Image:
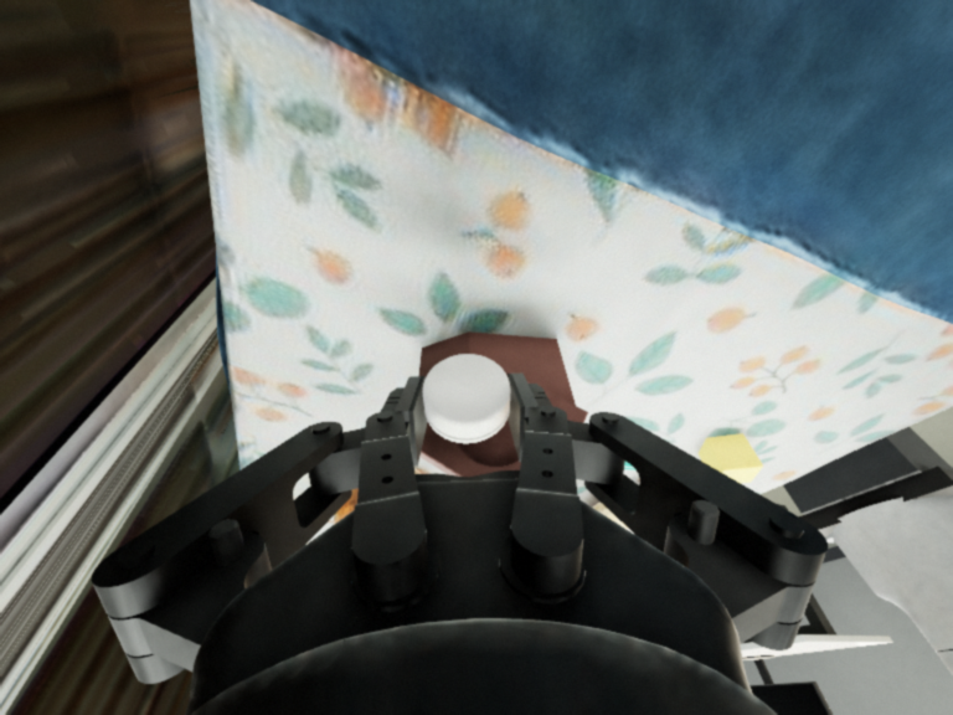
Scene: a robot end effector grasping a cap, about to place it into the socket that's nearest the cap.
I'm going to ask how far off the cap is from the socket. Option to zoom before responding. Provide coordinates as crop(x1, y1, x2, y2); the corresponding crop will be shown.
crop(390, 310, 600, 520)
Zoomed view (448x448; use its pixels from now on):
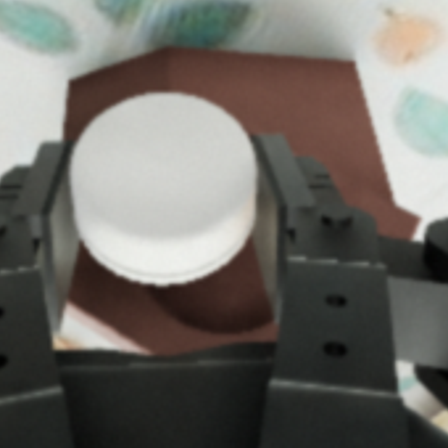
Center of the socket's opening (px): (223, 242)
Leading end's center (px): (165, 200)
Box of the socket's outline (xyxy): [134, 160, 313, 333]
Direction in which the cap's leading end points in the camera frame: [0.01, 0.63, 0.77]
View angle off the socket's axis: 19 degrees
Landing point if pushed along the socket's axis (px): (169, 247)
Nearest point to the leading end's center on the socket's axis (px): (227, 195)
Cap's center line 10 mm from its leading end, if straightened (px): (163, 181)
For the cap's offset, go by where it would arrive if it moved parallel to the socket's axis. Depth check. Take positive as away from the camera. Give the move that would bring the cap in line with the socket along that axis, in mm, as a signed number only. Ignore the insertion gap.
+1
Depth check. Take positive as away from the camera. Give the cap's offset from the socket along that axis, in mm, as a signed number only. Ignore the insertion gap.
-1
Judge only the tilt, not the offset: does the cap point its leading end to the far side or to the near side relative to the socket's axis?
Near side
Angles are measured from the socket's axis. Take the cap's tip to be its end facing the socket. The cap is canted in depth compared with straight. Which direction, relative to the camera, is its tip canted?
Toward the camera
